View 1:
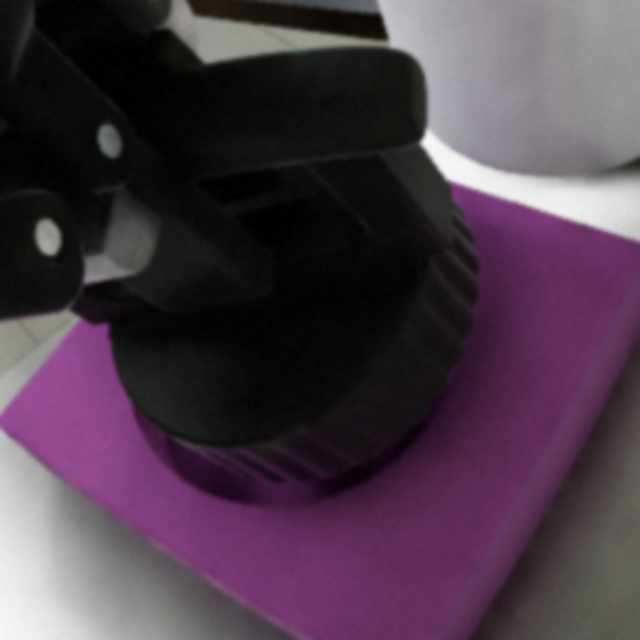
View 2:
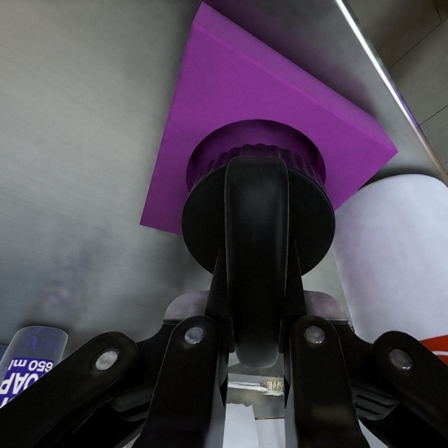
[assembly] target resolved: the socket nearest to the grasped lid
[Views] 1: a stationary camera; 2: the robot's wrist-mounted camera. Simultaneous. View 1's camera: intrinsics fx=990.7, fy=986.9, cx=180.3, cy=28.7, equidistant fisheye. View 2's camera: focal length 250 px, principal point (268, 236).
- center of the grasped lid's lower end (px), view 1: (316, 315)
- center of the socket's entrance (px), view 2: (257, 186)
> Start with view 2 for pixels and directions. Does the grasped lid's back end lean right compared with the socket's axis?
no
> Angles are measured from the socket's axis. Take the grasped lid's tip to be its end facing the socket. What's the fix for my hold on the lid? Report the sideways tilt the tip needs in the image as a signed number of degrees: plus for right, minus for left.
-3°
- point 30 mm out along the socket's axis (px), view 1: (245, 266)
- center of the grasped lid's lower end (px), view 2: (259, 211)
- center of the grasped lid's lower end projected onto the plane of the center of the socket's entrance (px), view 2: (259, 198)
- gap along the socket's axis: 1.00 cm
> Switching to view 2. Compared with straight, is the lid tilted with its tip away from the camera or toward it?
It's tilted with its tip away from the camera.
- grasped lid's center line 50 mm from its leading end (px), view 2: (257, 285)
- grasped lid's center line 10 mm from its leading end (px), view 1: (290, 293)
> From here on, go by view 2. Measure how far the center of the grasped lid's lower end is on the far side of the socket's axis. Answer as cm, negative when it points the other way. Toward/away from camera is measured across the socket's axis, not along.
0.82
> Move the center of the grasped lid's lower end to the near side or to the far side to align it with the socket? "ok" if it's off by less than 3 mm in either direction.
near side
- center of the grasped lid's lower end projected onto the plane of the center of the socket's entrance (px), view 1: (328, 339)
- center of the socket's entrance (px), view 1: (289, 345)
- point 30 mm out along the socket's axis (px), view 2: (259, 231)
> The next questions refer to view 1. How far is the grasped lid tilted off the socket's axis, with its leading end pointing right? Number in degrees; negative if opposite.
15
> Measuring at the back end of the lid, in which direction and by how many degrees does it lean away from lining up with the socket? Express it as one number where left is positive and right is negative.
+15°
